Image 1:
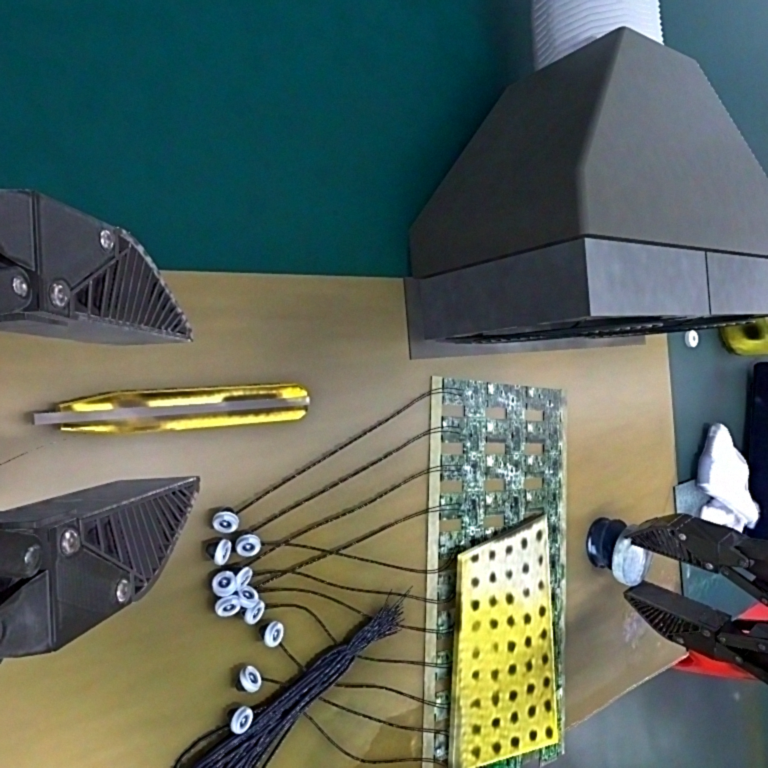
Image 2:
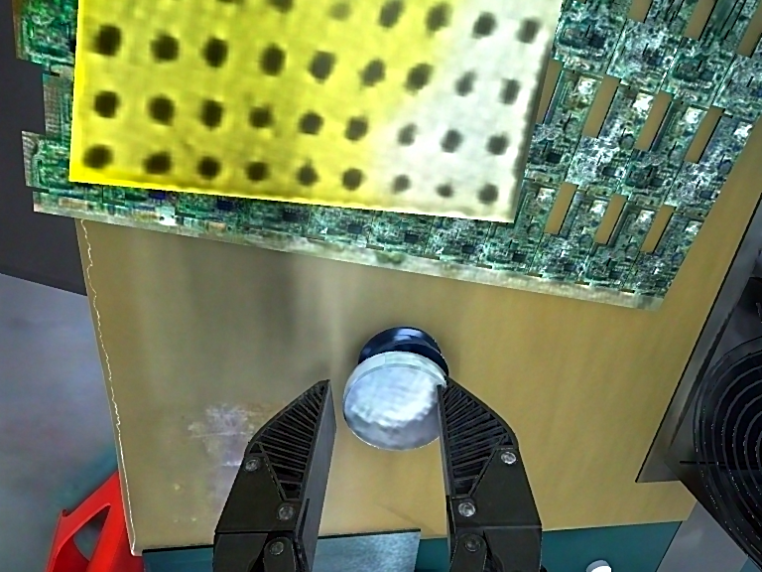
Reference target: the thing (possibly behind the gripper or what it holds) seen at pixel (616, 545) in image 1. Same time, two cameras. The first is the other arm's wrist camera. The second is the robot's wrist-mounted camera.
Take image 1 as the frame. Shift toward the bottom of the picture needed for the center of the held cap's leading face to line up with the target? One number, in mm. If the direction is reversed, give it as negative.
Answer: -4.5
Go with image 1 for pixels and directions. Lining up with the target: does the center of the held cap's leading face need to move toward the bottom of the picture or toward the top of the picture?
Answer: Up
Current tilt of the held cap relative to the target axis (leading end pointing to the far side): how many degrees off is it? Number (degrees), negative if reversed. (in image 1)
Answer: -4.2
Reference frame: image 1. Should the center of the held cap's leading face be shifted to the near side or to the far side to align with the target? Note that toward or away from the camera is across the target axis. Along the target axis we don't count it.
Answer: Near side
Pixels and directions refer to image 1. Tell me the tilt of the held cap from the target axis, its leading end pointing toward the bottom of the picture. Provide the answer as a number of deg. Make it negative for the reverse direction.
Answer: -8.4
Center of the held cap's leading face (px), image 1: [628, 553]
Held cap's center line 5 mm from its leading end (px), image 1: [634, 555]
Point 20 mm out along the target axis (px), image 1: [640, 549]
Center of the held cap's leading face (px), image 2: [397, 396]
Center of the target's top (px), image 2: [405, 381]
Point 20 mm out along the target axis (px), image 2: [414, 411]
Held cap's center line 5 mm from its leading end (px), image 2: [398, 403]
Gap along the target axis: 9.1 mm
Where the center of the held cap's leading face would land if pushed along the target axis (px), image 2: [394, 383]
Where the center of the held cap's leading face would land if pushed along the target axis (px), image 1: [617, 551]
